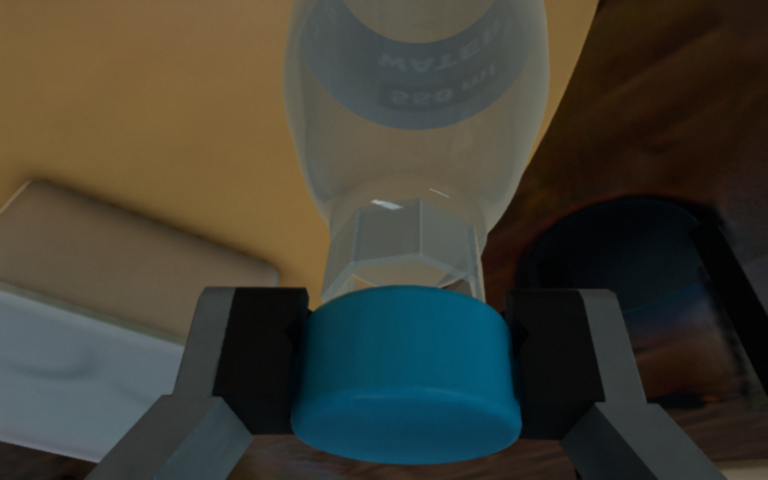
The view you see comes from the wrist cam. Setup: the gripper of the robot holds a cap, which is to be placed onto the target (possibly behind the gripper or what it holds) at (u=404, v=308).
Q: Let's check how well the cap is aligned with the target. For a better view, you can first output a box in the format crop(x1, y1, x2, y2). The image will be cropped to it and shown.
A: crop(260, 190, 540, 470)
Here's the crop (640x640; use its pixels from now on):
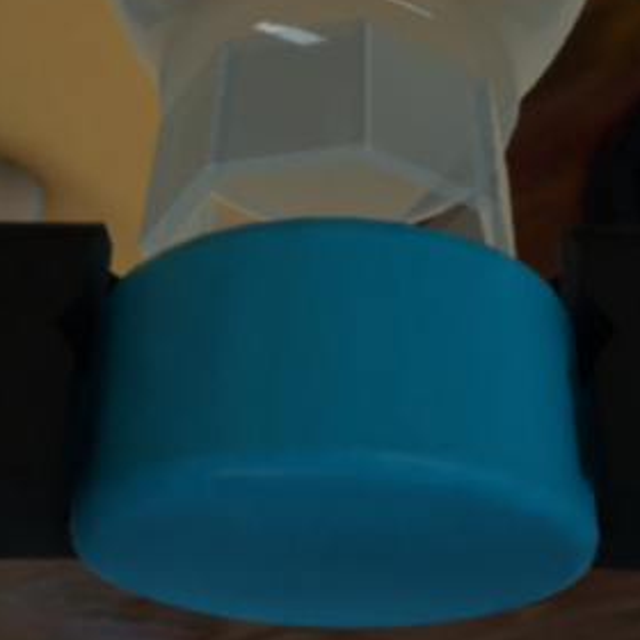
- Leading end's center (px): (332, 333)
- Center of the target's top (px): (329, 271)
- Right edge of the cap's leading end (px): (569, 338)
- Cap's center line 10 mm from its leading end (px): (331, 482)
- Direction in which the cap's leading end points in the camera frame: [0.03, -0.80, 0.60]
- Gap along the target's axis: 3 mm
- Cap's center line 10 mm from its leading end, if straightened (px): (328, 473)
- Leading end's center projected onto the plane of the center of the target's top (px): (334, 291)

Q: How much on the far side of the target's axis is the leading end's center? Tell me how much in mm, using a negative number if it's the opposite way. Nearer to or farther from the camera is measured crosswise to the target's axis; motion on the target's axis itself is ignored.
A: 2

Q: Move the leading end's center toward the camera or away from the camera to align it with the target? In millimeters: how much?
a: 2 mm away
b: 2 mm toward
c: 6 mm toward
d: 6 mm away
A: b

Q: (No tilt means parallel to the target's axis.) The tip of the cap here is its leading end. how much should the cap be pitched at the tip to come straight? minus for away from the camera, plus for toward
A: -7.1°

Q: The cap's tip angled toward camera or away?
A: toward
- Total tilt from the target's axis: 7.2°
